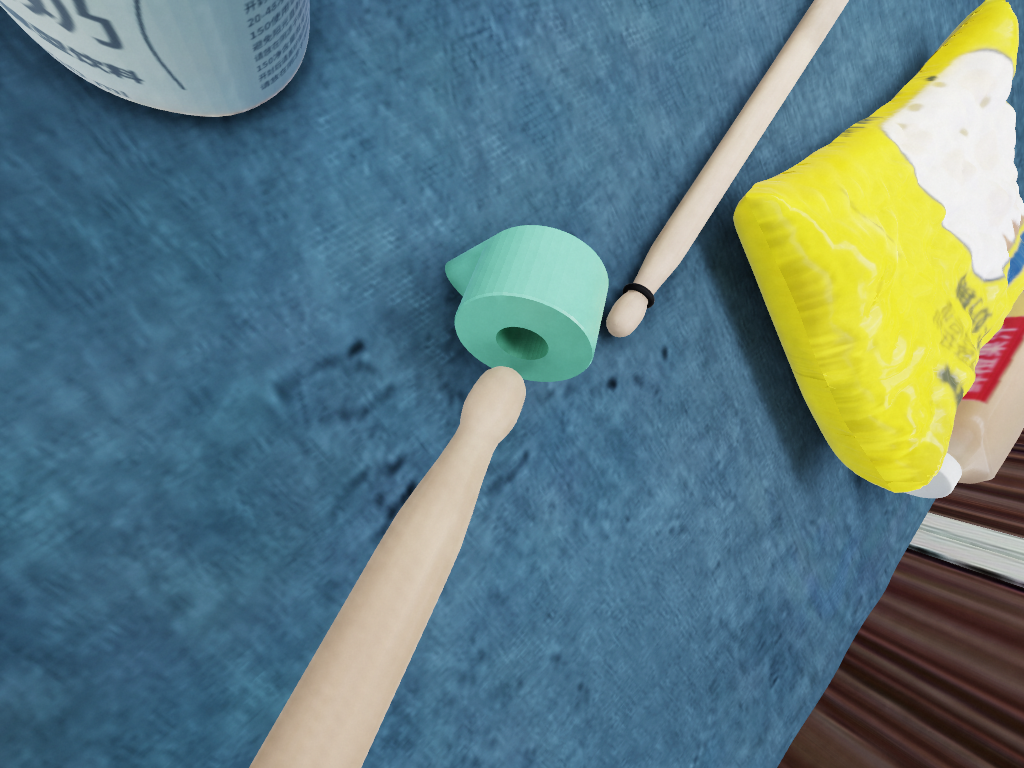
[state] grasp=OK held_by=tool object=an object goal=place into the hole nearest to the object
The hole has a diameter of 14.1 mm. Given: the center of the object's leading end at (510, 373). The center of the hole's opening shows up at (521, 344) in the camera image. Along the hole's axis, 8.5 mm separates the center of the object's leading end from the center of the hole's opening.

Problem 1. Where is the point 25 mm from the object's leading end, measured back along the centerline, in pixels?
(468, 454)
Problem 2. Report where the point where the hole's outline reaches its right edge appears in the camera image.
(547, 352)
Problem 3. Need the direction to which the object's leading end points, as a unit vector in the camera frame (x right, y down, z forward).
[0.37, -0.73, 0.58]
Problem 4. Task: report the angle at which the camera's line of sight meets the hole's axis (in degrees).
57
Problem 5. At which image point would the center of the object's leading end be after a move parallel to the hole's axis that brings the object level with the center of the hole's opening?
(518, 346)
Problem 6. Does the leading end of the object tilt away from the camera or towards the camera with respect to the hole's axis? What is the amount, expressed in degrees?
8° away
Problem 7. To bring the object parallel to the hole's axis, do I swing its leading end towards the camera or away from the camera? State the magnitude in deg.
8° towards
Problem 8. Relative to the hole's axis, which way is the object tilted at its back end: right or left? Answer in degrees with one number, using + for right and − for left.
-8
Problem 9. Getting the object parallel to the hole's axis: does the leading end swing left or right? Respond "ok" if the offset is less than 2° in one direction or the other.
Left
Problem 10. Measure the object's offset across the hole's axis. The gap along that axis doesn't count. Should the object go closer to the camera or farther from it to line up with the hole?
Closer
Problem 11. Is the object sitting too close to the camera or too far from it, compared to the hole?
Too far
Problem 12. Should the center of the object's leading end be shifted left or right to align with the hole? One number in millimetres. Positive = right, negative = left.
0.6
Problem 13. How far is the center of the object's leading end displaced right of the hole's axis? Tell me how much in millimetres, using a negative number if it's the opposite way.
-0.6
